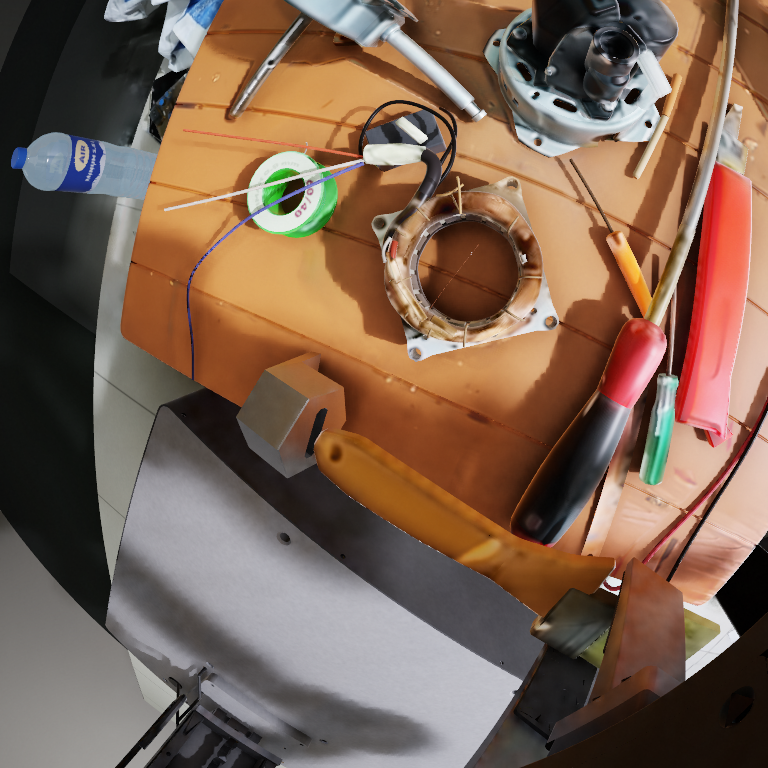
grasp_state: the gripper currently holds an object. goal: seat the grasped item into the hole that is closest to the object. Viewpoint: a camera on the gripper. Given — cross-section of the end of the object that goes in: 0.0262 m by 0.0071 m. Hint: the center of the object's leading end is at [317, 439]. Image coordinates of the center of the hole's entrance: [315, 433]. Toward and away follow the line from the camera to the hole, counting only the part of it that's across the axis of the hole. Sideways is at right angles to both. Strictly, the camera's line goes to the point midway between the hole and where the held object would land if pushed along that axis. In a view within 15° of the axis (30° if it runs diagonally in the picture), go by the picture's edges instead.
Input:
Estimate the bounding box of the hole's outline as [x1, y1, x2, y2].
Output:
[305, 407, 327, 457]
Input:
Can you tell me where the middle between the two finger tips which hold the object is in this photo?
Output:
[611, 621]
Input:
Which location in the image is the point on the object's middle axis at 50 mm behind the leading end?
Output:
[418, 508]
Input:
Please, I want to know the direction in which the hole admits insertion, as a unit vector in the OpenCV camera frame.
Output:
[-0.81, -0.46, 0.37]
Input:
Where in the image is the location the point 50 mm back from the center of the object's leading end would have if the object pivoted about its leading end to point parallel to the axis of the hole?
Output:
[419, 507]
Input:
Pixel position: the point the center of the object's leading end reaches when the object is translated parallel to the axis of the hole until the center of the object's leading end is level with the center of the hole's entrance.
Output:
[302, 429]
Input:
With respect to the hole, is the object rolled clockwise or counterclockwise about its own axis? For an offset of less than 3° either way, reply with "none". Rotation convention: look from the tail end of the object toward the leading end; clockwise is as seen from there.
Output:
none
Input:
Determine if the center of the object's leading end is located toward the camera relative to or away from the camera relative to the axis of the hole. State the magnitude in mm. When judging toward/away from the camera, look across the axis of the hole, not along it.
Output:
toward, 13 mm
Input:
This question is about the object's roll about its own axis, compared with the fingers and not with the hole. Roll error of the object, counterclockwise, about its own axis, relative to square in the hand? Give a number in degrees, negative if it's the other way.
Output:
0.7
